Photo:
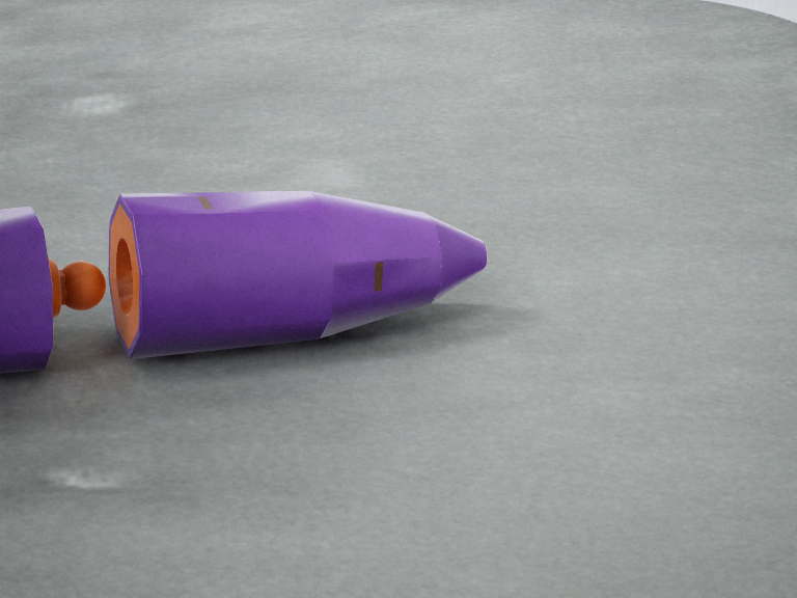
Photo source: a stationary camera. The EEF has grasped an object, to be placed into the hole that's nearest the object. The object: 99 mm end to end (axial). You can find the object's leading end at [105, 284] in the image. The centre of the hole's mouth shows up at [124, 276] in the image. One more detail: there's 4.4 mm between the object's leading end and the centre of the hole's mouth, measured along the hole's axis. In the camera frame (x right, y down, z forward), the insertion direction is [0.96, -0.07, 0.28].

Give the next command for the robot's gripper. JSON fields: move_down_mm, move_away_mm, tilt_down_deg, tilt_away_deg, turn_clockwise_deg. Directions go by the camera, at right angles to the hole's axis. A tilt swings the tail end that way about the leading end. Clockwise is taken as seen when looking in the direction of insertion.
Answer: {"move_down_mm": -1.4, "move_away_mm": -0.9, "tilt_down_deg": 0, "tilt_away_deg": 0, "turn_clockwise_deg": 0}
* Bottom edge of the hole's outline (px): [127, 314]
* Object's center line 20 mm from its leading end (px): [15, 290]
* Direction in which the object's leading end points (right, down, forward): [0.96, -0.08, 0.28]
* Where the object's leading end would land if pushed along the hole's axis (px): [124, 282]
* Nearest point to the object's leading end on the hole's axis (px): [105, 277]
